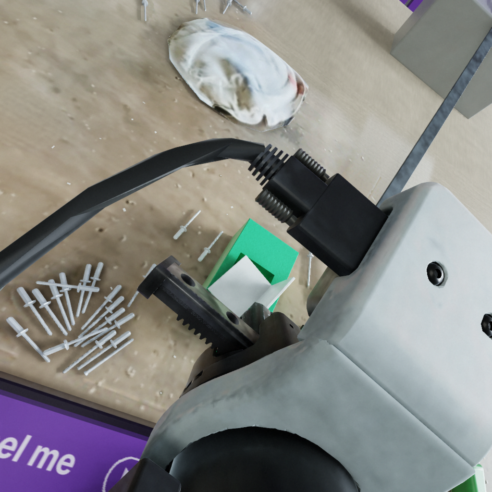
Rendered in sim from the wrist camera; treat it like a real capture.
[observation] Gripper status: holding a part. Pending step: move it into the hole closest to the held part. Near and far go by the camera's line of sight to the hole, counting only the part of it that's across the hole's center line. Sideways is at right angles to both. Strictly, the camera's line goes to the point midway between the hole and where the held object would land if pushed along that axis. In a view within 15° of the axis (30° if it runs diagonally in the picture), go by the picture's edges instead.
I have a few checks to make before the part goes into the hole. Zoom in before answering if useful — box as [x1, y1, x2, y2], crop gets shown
[140, 230, 280, 370]
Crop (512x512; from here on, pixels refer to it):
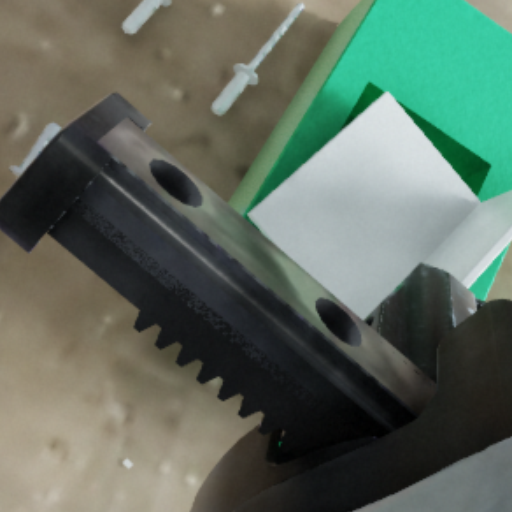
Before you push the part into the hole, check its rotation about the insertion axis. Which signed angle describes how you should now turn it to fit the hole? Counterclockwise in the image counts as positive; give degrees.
+17°
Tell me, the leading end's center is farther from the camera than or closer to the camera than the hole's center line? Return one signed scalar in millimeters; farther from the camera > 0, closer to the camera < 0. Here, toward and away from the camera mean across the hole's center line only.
-7.2
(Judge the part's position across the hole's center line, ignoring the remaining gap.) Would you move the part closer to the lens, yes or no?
No
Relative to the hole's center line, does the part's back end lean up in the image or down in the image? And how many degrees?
down, 1 deg
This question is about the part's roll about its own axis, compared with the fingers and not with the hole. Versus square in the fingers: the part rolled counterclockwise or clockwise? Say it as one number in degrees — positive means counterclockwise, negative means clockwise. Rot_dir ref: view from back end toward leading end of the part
-10
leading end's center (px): (370, 212)
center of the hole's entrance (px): (390, 201)
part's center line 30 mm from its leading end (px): (433, 182)
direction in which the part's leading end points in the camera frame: [-0.40, 0.32, 0.86]
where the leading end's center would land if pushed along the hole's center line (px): (363, 216)
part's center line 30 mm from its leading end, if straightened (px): (429, 180)
